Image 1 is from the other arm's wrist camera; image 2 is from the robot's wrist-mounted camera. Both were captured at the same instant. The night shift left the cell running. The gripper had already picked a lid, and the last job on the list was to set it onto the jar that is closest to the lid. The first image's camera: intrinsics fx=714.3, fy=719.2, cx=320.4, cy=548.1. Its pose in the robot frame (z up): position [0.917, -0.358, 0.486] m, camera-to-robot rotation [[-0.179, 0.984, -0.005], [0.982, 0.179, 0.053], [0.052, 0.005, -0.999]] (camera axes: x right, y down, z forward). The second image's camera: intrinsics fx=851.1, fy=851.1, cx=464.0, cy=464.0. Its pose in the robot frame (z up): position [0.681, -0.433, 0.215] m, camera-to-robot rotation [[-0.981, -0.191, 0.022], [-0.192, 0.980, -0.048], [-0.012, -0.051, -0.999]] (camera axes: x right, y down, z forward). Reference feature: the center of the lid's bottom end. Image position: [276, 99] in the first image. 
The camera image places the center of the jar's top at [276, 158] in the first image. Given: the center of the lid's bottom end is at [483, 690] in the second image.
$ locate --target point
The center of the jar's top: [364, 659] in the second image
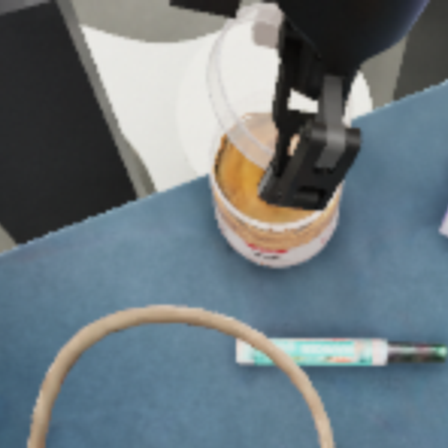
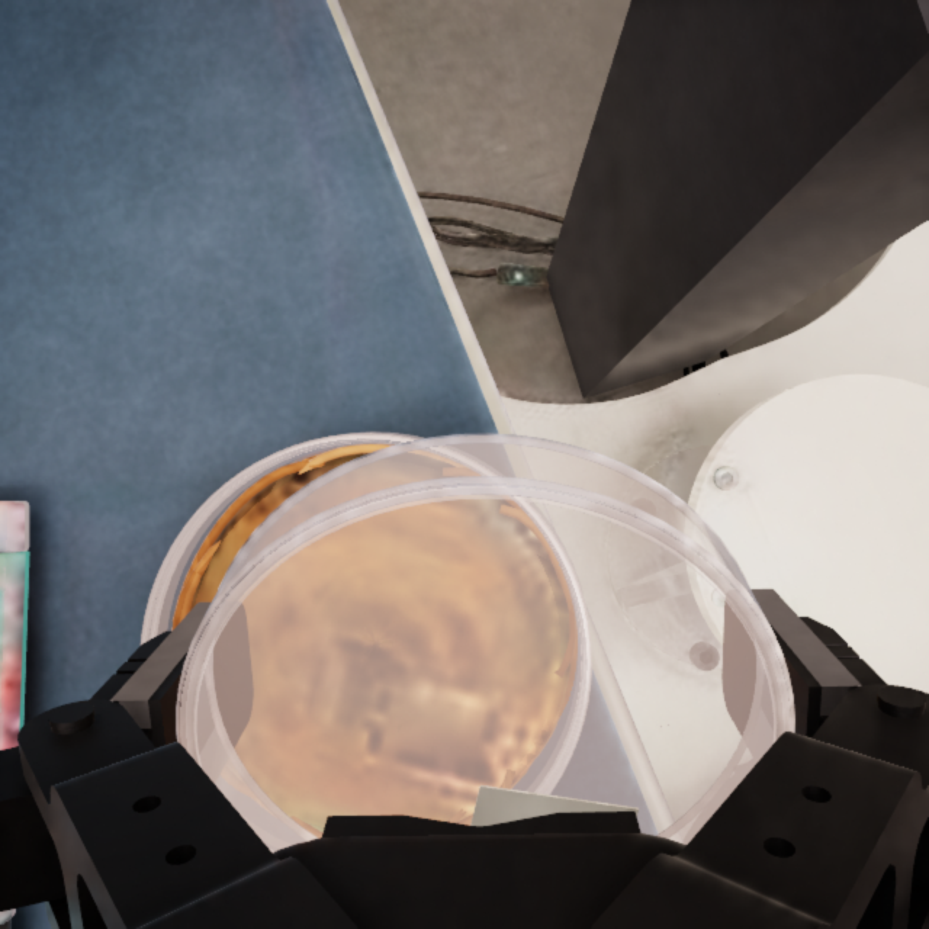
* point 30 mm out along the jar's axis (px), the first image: [276, 128]
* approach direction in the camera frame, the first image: [-0.05, 0.00, 1.00]
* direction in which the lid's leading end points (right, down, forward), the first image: [-0.49, -0.01, 0.87]
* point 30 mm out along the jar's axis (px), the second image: [337, 697]
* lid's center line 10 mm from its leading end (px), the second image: [483, 736]
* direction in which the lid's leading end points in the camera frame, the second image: [0.02, -0.40, 0.92]
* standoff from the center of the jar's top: 22.2 mm
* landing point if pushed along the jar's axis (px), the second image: [481, 663]
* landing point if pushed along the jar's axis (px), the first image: [277, 122]
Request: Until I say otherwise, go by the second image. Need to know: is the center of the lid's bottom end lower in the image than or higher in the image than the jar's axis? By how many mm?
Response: lower, 0.6 mm
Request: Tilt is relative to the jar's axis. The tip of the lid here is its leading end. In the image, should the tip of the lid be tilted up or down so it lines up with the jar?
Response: down
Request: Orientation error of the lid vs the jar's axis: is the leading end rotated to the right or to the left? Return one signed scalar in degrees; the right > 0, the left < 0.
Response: 0
